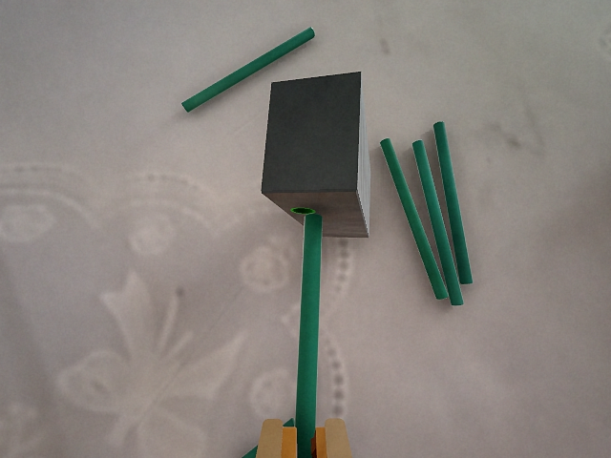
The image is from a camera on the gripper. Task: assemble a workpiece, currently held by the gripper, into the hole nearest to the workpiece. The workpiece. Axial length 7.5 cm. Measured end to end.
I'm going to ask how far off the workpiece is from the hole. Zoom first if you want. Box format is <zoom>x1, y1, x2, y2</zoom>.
<zoom>250, 200, 380, 330</zoom>
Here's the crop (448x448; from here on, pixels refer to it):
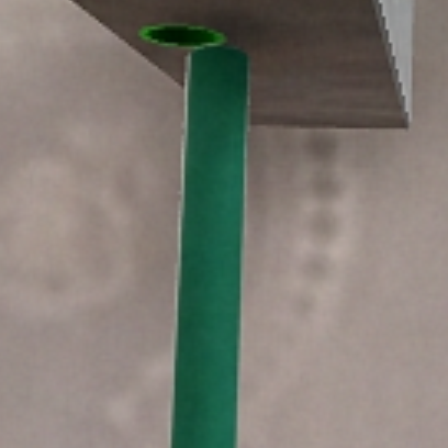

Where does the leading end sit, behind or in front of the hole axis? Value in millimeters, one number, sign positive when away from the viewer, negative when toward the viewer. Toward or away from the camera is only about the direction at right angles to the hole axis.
-2.9

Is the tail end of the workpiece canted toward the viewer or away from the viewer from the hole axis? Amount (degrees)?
Toward, 3.1°

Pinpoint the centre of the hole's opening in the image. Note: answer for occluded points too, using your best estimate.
(182, 36)

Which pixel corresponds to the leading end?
(218, 52)

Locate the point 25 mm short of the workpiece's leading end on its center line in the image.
(206, 371)

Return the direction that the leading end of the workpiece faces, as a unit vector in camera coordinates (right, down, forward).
[0.04, -0.97, 0.23]

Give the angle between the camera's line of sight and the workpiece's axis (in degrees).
73.8°

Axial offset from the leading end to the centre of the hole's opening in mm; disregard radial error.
1.9 mm

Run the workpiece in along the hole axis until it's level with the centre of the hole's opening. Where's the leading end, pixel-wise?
(220, 30)

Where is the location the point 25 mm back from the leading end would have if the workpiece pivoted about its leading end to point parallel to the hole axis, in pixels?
(199, 369)

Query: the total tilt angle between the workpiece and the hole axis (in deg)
3.3°
